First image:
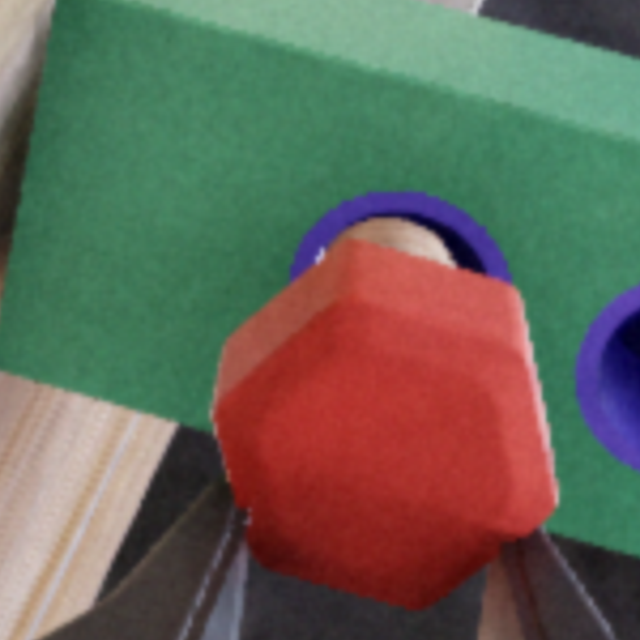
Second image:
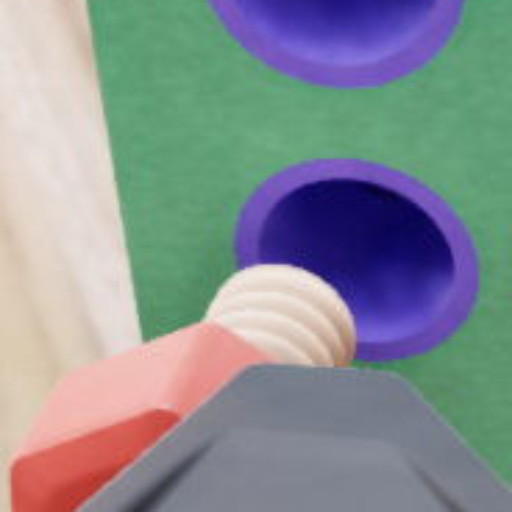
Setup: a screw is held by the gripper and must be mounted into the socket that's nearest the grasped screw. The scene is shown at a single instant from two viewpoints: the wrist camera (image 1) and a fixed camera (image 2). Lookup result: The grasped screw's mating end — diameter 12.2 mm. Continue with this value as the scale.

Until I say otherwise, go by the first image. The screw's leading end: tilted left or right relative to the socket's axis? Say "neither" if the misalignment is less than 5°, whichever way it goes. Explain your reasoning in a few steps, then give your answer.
Leading end at (386, 279)
30 mm back along its center line: (385, 438)
If it were straight, that would be at (332, 425)
The difference has a component of 54.0 px right
At about 13.55 px/mm, that's 54.0 / 13.55 = 4.0 mm
Its tail end leans asin(4.0 / 30) = 8° that way, so its leading end points left
Final answer: Left
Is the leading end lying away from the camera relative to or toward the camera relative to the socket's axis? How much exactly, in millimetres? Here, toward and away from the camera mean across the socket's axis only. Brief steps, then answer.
The first image: leading end at (386, 279), socket at (399, 297)
The second image: leading end at (285, 324), socket at (355, 262)
Let g be the gap along the axis, d the offset away from the first image's camera, and s the offset to the right in the first image
s ≈ -1.7 mm
In the first image it looks -1.2 mm out along the axis: 0.39 g + 0.92 d + 0.01 s = -1.2
In the second image it looks 6.7 mm out along the axis: 0.63 g - 0.21 d - 0.75 s = 6.7
Solving: g = 7.2 mm, d = -4.3 mm
Final answer: Toward, 4.3 mm
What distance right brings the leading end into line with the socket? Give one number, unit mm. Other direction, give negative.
+1.7
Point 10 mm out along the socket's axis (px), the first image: (385, 340)
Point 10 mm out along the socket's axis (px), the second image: (329, 336)
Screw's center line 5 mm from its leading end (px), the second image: (270, 355)
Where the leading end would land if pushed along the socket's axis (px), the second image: (305, 272)
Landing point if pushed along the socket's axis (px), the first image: (397, 250)
